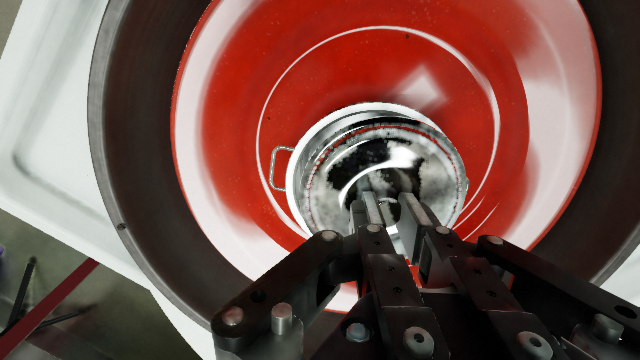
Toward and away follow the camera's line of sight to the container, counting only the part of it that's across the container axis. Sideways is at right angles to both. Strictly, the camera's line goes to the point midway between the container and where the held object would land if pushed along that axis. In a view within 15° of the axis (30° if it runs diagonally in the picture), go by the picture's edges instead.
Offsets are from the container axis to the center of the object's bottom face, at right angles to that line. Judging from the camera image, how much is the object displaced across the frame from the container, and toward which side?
4 mm toward the right
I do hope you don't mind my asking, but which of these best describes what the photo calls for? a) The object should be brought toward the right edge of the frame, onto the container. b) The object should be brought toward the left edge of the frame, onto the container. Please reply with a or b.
b
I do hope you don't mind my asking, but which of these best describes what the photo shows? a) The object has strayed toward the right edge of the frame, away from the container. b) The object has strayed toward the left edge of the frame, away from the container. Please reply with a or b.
a
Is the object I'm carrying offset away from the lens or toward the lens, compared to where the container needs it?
It's offset away from the lens.
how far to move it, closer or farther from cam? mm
closer, 7 mm
